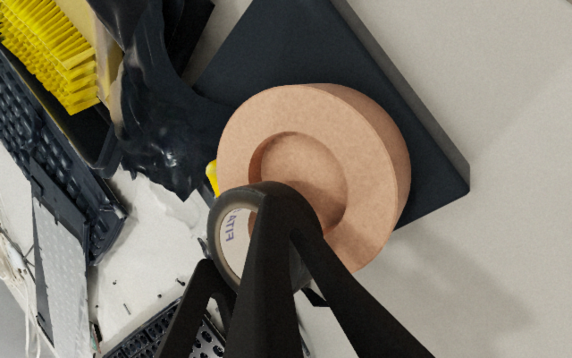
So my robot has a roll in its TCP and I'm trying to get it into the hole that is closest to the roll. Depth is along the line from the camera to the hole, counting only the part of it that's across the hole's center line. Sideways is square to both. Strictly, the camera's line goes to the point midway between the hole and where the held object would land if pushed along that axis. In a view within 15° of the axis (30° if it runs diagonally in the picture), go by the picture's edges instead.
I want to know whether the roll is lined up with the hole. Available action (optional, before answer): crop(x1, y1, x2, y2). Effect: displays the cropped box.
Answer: crop(150, 30, 470, 350)
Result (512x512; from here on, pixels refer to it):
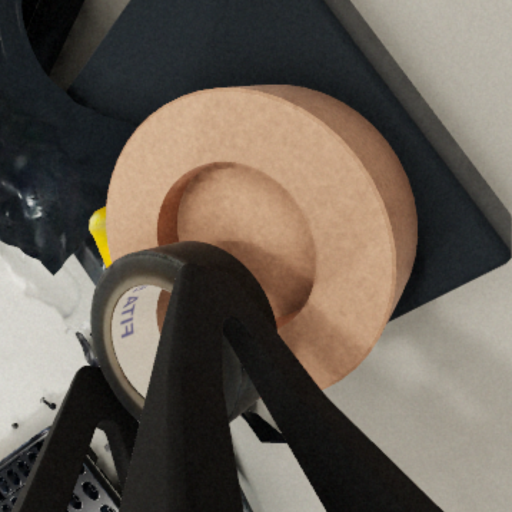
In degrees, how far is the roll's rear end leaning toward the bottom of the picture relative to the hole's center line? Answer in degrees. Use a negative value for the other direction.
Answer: -8
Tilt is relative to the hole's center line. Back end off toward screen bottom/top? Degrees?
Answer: Toward screen top, 8°
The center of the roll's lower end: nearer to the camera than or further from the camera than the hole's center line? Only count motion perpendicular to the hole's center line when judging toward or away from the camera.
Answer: Further
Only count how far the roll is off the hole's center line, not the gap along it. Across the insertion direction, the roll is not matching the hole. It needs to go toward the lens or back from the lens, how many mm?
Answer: Toward the lens, 16 mm.
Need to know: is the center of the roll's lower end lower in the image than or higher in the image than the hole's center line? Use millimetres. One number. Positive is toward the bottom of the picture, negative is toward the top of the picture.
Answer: 12
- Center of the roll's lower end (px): (198, 332)
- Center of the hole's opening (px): (228, 256)
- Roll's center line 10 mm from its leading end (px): (175, 344)
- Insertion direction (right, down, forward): [0.49, -0.28, 0.82]
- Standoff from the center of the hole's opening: 11 mm
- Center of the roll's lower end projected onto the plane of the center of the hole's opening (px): (216, 316)
